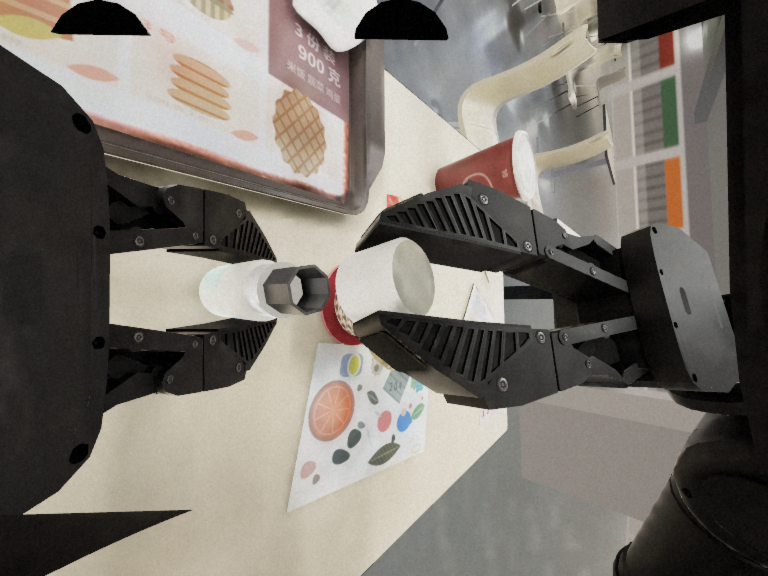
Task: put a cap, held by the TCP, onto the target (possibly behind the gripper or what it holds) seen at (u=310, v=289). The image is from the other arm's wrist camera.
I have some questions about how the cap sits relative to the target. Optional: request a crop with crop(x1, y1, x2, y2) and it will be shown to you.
crop(210, 140, 440, 370)
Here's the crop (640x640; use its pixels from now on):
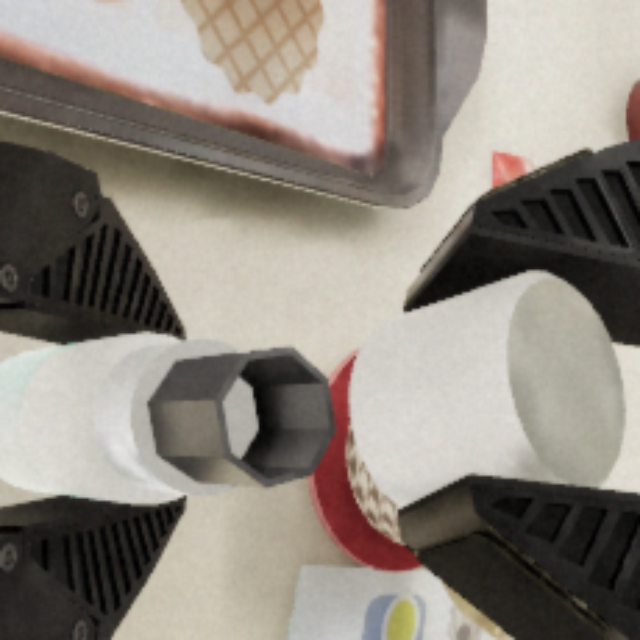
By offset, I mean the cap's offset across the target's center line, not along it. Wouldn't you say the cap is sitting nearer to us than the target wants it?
No
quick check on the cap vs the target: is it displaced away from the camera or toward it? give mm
away from the camera, 2 mm
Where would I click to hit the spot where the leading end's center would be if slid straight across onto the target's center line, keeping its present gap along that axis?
(414, 413)
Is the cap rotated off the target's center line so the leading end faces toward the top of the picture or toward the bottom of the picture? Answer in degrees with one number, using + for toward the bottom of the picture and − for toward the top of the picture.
9
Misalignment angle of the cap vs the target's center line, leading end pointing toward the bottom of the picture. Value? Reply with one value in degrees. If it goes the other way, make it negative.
9
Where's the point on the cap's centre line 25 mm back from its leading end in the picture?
(567, 382)
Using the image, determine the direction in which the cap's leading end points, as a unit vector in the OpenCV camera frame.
[-0.77, 0.17, 0.61]
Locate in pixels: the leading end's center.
(426, 415)
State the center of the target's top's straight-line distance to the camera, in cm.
14.7 cm
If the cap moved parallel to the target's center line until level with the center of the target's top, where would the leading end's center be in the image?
(291, 417)
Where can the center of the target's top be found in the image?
(279, 415)
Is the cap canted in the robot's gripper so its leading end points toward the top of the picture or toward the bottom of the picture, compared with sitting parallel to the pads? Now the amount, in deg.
0°
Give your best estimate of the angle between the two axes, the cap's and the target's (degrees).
10°
